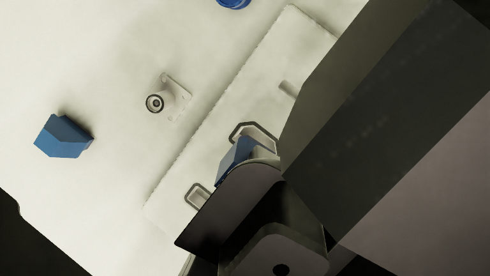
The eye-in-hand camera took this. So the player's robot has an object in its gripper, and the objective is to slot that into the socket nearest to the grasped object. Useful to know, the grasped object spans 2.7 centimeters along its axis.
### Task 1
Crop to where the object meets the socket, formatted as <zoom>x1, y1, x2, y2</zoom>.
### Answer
<zoom>210, 90, 340, 220</zoom>
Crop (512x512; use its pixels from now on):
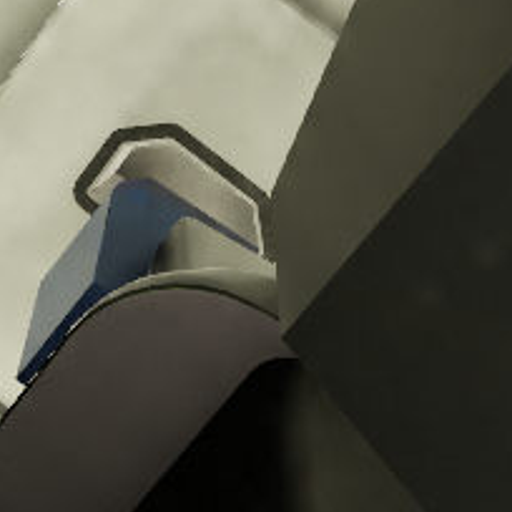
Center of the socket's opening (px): (183, 210)
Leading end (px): (181, 242)
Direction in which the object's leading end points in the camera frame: [0.10, -0.46, 0.88]
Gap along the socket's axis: 30.6 mm
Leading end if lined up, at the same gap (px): (124, 278)
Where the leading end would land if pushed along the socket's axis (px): (233, 179)
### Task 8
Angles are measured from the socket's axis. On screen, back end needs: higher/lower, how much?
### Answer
Higher, 16°
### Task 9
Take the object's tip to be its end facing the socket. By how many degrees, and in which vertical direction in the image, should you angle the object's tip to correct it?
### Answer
16° down
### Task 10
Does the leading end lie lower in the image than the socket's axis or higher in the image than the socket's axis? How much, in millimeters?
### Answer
3.7 mm higher
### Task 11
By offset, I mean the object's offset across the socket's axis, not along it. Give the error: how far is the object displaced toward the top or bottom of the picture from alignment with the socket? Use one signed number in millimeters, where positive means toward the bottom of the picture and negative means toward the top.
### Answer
-3.7 mm
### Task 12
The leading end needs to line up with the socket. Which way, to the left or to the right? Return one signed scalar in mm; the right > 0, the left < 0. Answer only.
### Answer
-5.6
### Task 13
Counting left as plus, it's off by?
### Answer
-5.6 mm
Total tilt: 17 degrees
